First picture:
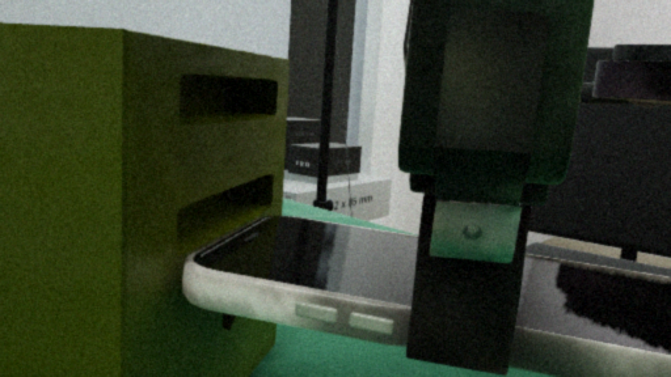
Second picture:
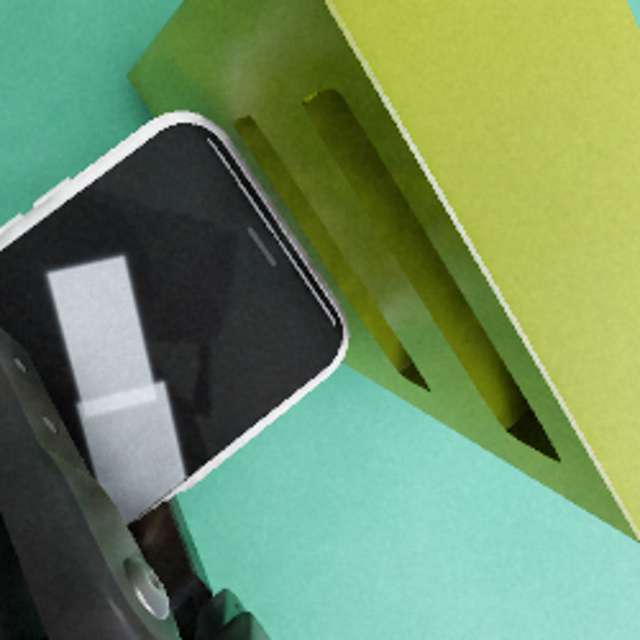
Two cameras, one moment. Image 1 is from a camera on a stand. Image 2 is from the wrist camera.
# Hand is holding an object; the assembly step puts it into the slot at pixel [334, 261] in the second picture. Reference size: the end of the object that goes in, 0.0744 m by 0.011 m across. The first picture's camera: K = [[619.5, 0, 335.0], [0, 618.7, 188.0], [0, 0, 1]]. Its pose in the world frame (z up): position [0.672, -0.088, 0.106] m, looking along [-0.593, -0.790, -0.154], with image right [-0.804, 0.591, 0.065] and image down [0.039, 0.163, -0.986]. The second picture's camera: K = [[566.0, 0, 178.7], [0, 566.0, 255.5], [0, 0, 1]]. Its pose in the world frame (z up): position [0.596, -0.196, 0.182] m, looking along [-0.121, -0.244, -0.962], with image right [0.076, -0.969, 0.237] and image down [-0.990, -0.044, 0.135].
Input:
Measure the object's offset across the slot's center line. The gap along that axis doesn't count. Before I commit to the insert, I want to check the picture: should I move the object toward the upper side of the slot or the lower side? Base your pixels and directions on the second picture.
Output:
Move it toward the lower side in the picture.
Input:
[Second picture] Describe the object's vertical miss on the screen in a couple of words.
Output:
Too far up
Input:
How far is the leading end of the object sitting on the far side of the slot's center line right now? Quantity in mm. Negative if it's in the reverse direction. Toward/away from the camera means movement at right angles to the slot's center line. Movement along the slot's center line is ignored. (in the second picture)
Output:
5.4
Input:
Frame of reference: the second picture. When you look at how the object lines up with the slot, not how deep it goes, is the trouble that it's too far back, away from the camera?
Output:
Yes
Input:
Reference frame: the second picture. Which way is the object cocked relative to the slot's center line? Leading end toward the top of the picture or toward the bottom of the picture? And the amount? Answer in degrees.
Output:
down, 1°
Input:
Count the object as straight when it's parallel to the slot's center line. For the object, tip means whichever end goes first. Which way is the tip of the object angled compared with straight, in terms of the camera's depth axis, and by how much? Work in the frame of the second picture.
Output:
Toward the camera, 3°
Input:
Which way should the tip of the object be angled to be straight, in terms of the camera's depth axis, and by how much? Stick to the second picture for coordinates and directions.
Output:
Away from the camera, 3°
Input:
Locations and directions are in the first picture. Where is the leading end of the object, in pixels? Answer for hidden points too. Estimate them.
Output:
(224, 248)
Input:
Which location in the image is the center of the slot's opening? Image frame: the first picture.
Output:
(233, 208)
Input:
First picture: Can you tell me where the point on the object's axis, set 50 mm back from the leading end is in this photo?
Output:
(388, 278)
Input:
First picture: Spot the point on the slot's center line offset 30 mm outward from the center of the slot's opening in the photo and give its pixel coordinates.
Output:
(326, 218)
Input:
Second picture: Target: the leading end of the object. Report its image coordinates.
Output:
(282, 223)
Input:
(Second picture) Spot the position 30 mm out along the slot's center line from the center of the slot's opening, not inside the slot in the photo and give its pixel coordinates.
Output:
(231, 345)
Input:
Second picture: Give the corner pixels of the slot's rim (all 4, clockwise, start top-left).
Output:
(229, 121), (251, 114), (435, 395), (399, 375)
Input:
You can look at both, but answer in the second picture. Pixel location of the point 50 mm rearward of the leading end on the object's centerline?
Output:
(113, 352)
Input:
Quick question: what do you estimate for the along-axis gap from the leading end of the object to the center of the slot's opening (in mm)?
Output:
2.0 mm
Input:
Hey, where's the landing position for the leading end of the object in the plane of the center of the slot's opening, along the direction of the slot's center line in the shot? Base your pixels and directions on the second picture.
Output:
(288, 217)
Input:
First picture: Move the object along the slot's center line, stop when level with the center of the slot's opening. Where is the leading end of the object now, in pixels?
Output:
(218, 248)
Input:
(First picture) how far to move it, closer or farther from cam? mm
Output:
farther, 8.5 mm
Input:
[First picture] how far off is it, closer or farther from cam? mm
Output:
closer, 8.5 mm
